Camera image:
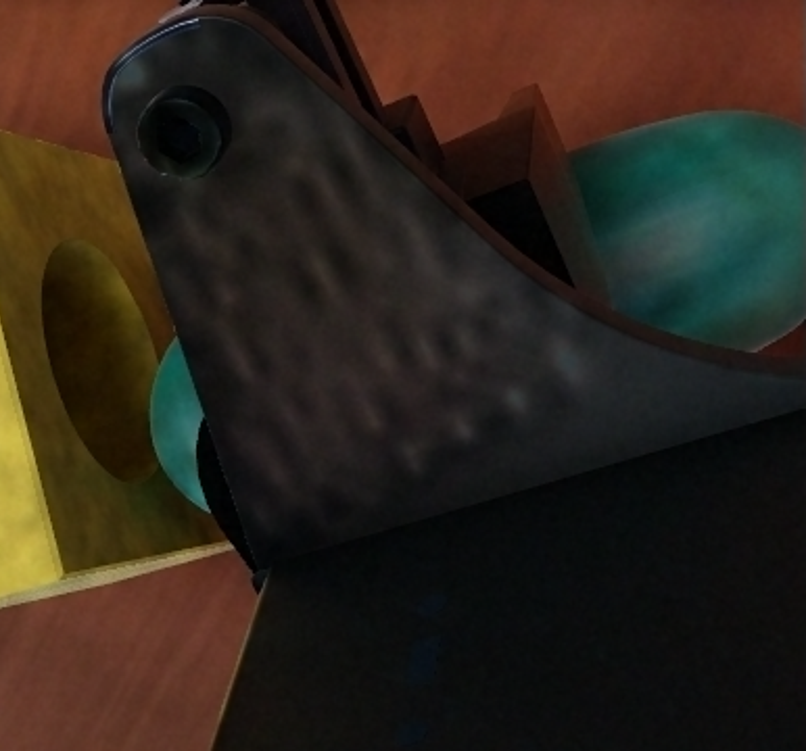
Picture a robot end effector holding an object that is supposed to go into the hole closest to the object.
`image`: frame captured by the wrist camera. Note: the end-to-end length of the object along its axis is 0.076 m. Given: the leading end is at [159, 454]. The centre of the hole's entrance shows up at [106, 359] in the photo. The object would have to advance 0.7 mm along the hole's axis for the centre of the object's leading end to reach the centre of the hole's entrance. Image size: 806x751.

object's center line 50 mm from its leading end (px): [595, 280]
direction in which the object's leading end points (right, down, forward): [-0.90, 0.37, 0.22]
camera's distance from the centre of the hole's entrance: 17.1 cm
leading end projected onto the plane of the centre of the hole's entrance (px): [153, 456]
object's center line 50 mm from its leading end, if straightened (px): [600, 315]

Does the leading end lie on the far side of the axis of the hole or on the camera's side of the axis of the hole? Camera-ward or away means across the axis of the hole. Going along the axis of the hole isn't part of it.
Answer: far side

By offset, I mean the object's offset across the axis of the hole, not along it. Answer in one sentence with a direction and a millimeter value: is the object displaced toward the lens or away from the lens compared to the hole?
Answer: It is displaced 3.4 mm away from the lens.

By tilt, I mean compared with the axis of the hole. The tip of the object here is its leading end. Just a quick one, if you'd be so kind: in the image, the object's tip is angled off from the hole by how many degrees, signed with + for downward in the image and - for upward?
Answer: +4°

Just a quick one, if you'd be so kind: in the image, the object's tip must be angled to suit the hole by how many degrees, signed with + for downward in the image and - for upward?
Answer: -4°

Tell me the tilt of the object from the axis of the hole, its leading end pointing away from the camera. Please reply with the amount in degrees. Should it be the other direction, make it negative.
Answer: -14

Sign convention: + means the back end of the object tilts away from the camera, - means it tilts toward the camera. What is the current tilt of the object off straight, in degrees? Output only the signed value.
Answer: +14
